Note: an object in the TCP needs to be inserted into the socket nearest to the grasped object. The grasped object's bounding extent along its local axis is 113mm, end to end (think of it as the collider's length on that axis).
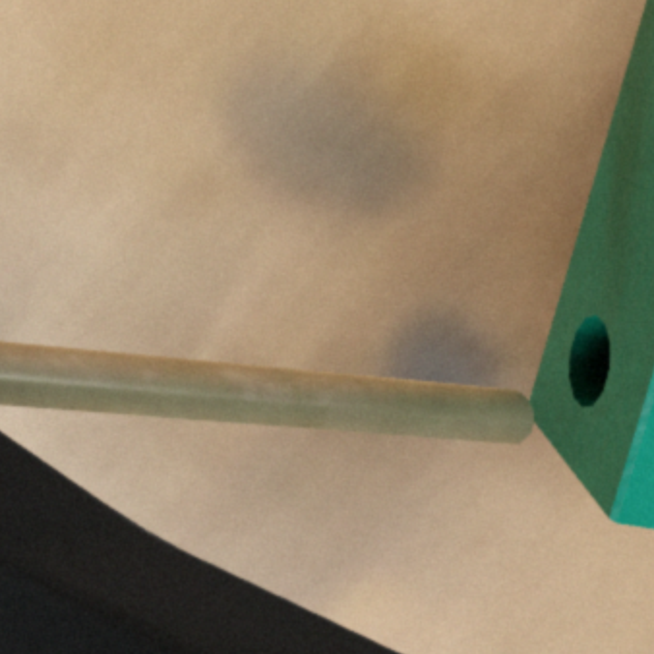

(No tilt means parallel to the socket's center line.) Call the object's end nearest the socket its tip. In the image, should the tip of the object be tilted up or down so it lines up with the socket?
down
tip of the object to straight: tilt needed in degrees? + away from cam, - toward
-17°
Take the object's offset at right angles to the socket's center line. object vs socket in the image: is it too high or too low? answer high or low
low
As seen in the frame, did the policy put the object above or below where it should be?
Below
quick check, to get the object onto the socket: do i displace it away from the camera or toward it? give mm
away from the camera, 3 mm
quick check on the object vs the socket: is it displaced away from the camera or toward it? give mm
toward the camera, 3 mm
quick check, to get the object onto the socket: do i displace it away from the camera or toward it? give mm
away from the camera, 3 mm
